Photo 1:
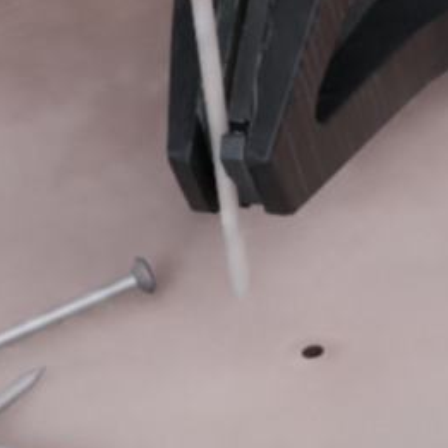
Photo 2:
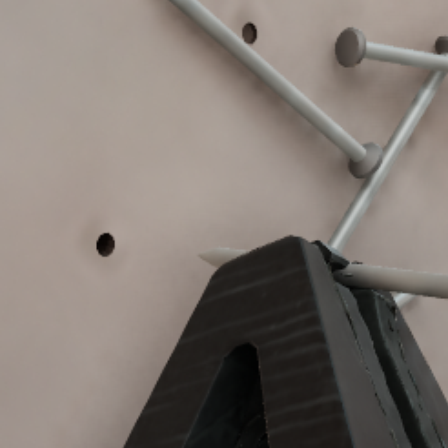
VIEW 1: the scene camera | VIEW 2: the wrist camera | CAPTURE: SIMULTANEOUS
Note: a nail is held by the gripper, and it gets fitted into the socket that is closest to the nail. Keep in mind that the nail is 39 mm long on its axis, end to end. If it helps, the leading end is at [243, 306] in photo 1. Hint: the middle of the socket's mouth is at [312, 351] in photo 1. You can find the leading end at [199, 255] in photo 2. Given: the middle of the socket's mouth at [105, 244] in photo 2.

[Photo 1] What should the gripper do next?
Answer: Tilt the nail's back end 5 degrees to the left, pivoting on its leading end. Move the nail 6.3 mm to the right and 1.0 mm toward the viewer. Then push it straight in.

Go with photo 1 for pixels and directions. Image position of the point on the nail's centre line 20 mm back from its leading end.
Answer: [221, 143]

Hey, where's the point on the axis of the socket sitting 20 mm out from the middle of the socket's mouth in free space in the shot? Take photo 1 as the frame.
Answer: [279, 195]

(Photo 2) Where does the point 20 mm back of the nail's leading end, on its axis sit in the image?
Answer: [340, 273]

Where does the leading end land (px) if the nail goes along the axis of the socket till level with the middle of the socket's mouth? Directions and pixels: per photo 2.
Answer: [152, 249]

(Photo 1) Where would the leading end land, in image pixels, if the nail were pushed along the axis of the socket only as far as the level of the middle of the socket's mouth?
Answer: [255, 359]
